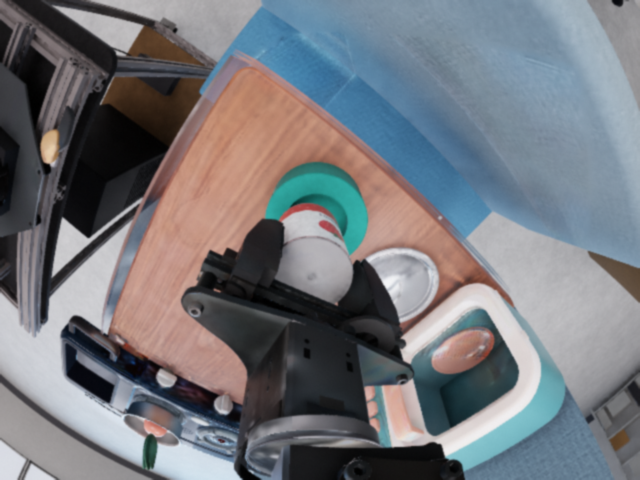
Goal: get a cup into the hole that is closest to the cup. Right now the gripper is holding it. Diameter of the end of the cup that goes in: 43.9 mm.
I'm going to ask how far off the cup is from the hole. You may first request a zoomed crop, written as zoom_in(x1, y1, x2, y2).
zoom_in(240, 160, 390, 310)
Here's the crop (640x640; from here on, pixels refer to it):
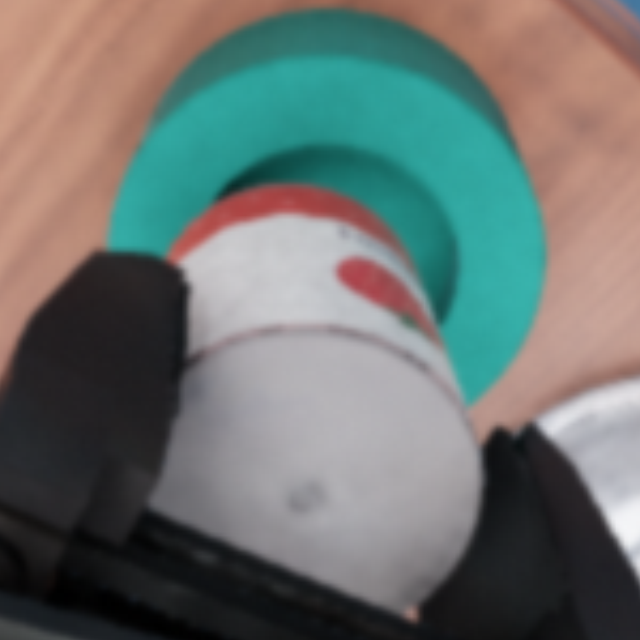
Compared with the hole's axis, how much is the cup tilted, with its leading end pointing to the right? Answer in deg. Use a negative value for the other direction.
-3.6
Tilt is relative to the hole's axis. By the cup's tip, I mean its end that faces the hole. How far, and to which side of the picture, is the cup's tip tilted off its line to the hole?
3.6° to the left
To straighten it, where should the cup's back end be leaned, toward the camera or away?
It should be leaned away from the camera.
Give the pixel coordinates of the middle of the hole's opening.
(326, 270)
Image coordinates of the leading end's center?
(287, 309)
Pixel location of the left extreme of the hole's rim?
(193, 263)
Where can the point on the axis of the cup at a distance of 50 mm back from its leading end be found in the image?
(298, 459)
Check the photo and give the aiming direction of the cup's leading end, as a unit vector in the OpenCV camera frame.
[-0.07, -0.40, 0.91]
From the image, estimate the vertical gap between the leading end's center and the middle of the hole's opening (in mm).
16.8 mm
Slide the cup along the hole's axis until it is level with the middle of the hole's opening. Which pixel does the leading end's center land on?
(290, 266)
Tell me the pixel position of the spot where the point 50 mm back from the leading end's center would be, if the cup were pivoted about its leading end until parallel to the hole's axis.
(273, 484)
